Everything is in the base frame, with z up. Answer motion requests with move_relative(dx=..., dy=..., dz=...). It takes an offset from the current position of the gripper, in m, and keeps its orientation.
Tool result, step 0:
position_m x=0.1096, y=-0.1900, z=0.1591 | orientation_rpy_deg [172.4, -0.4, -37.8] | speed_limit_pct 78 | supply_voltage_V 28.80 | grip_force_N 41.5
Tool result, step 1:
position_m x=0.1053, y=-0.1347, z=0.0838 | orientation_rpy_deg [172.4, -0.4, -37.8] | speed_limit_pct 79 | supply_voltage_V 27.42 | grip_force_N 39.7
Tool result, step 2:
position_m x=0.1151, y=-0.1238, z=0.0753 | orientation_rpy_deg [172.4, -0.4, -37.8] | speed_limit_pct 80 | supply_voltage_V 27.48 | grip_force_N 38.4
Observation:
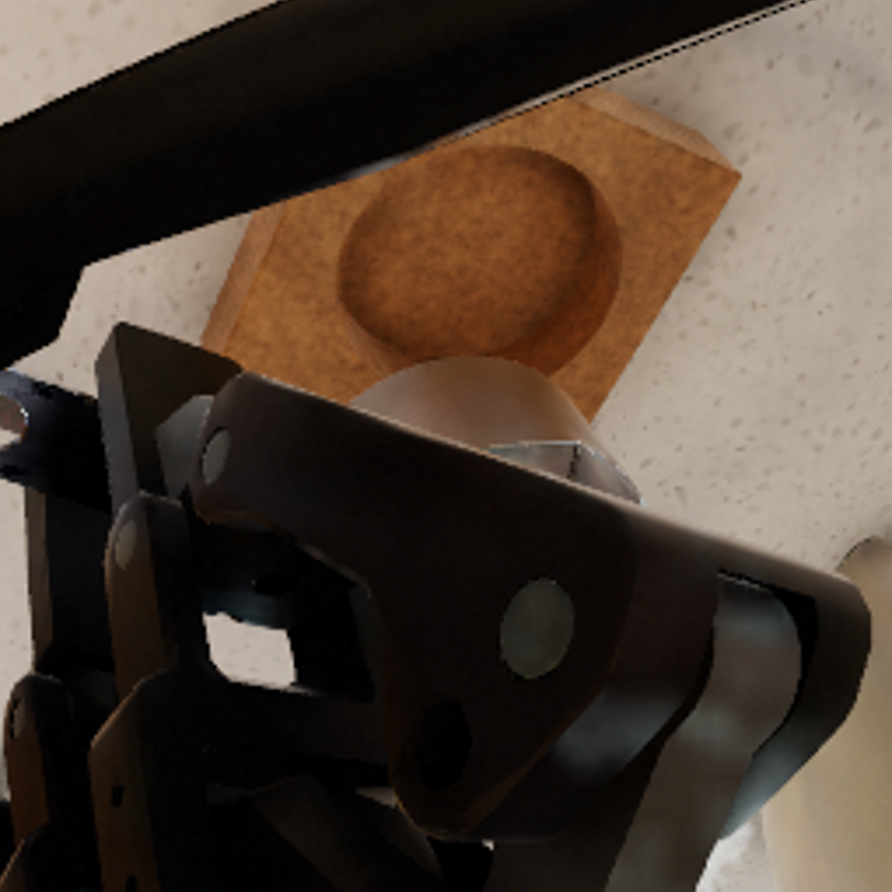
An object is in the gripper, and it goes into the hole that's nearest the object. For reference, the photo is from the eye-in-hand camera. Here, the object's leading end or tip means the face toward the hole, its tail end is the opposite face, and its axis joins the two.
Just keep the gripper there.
move_relative(dx=0.0000, dy=0.0000, dz=0.0000)

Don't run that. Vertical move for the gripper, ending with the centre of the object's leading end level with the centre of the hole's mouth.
move_relative(dx=0.0000, dy=0.0000, dz=-0.0321)
